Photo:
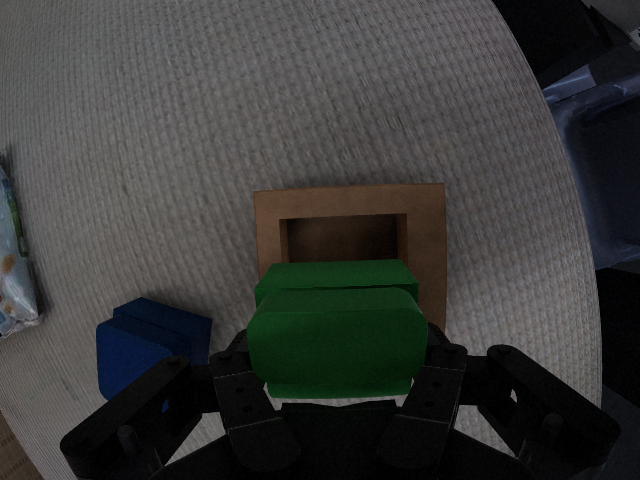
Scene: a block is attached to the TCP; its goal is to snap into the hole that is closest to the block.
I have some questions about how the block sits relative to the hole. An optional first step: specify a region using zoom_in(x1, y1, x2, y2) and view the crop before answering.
zoom_in(140, 100, 480, 440)
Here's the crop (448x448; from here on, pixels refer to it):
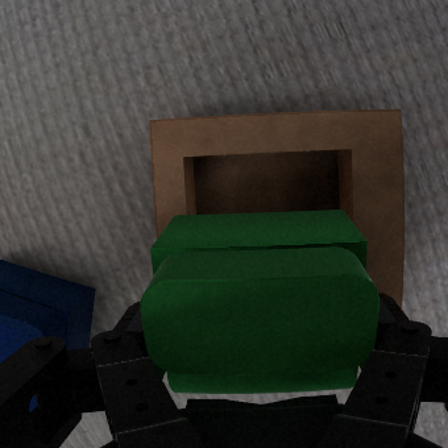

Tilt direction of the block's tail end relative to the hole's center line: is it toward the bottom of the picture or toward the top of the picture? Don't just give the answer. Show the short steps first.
Leading end at [261, 290]
50 mm back along its center line: [261, 364]
If it were straight, that would be at [264, 346]
The difference has a component of 18.7 px toward the bottom of the picture
At about 3.12 px/mm, that's 18.7 / 3.12 = 6.0 mm
Its tail end leans asin(6.0 / 50) = 7° that way, so its leading end points toward the top of the picture
Answer: Down

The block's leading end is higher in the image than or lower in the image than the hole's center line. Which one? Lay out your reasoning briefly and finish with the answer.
Leading end at [261, 290], hole at [271, 236]
Gap along the axis ≈ 7.9 mm
Pushed straight in, it lands at [260, 284]
Its miss has a component of 47.8 px toward the bottom of the picture
Scale that way ≈ 2.41 px/mm
Offset = 47.8 / 2.41 = 19.8 mm
Answer: Lower
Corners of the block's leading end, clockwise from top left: [173, 215], [343, 209], [337, 353], [188, 357]
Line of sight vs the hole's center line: 11°
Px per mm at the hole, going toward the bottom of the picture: 2.5
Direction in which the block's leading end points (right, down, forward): [0.05, -0.19, 0.98]
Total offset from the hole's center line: 20.3 mm
